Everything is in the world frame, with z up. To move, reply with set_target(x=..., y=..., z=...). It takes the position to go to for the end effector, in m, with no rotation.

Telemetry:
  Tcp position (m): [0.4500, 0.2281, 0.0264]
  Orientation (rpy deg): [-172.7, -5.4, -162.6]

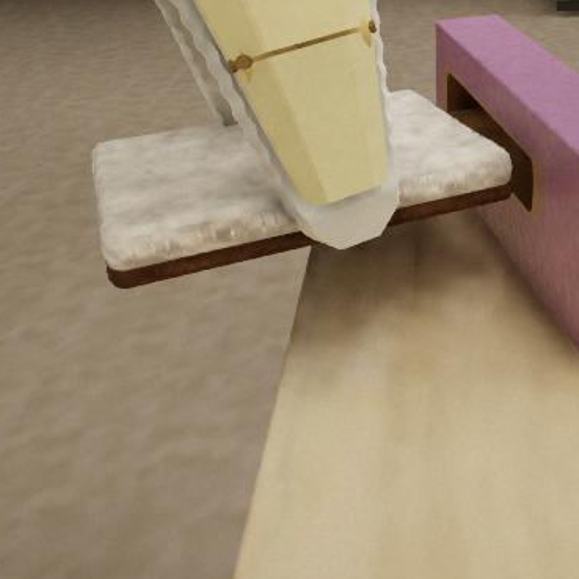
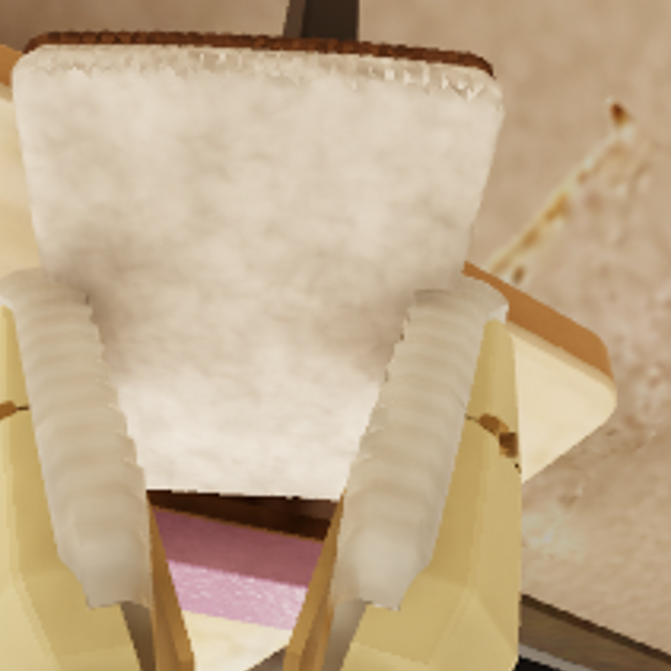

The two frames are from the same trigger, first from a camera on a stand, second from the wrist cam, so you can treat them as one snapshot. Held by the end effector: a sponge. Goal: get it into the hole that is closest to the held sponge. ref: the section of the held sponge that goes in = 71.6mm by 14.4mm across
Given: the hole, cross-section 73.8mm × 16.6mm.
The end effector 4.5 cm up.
set_target(x=0.4500, y=0.2281, z=0.0714)
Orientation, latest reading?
[-172.7, -5.4, -162.6]
